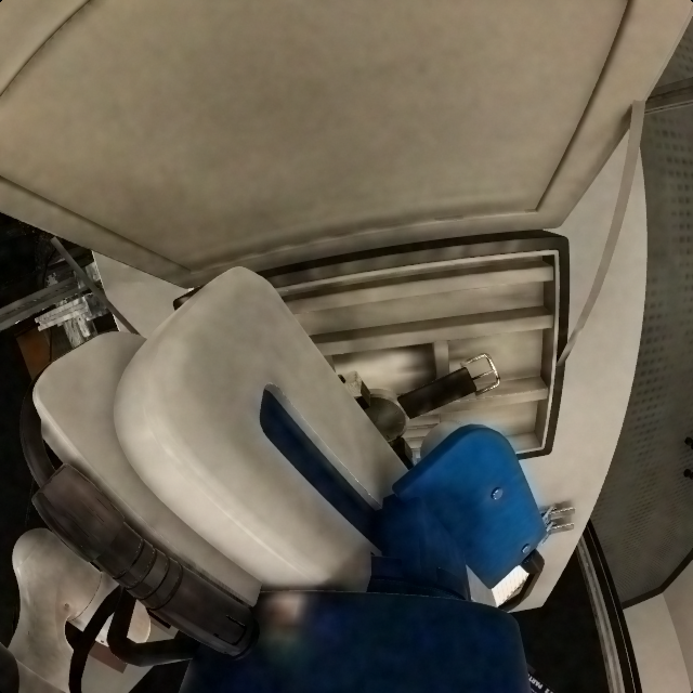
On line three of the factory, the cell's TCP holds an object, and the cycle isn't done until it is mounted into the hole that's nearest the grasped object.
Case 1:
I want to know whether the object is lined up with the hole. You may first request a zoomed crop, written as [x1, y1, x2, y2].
[260, 250, 500, 490]
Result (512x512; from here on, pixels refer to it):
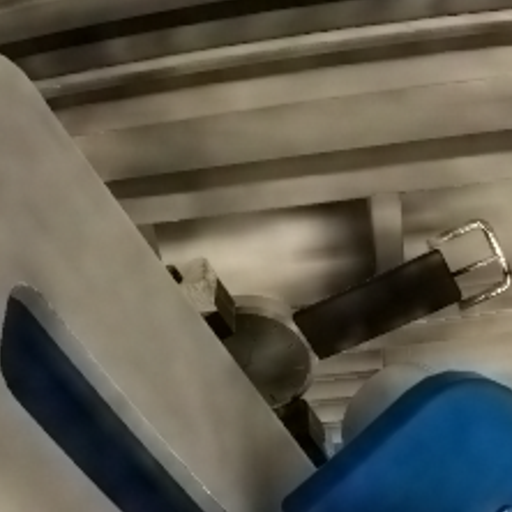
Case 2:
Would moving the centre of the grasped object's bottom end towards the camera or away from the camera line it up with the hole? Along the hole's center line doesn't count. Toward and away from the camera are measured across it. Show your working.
Leading end at (251, 346), hole at (261, 278)
Gap along the axis ≈ 31.3 mm
Pushed straight in, it lands at (259, 284)
Its miss has a component of 6.1 px away from the camera
Scale that way ≈ 2.87 px/mm
Offset = 6.1 / 2.87 = 2.1 mm
=> towards
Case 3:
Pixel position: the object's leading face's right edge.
(315, 354)
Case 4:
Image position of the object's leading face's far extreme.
(245, 394)
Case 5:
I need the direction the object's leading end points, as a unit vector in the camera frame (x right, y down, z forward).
[0.19, -0.43, 0.88]
